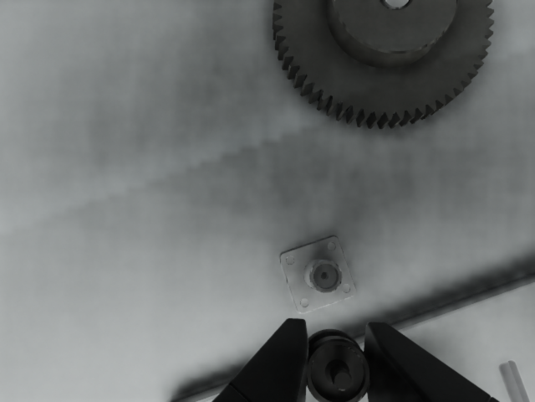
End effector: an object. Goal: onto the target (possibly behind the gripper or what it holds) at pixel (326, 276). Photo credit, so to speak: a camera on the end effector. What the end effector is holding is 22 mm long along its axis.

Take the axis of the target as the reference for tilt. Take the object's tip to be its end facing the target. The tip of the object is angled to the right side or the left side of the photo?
It is angled to the right side.

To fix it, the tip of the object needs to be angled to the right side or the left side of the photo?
It needs to be angled to the left side.

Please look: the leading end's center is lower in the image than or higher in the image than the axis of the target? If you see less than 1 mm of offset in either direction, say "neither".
Lower

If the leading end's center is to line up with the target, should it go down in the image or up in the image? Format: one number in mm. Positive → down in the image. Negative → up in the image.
-19.2

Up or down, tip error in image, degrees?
Down 2°
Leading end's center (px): (330, 361)
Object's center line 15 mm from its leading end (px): (338, 373)
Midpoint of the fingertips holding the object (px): (328, 342)
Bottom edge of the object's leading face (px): (331, 394)
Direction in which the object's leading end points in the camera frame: [0.03, 0.16, 0.99]

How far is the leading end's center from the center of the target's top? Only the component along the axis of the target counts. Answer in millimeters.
Unclear when looking along the axis: probably 0 to 14 mm. A side view would settle it.
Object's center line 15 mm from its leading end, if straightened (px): (342, 376)
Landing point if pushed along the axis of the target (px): (326, 355)
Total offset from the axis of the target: 19.2 mm
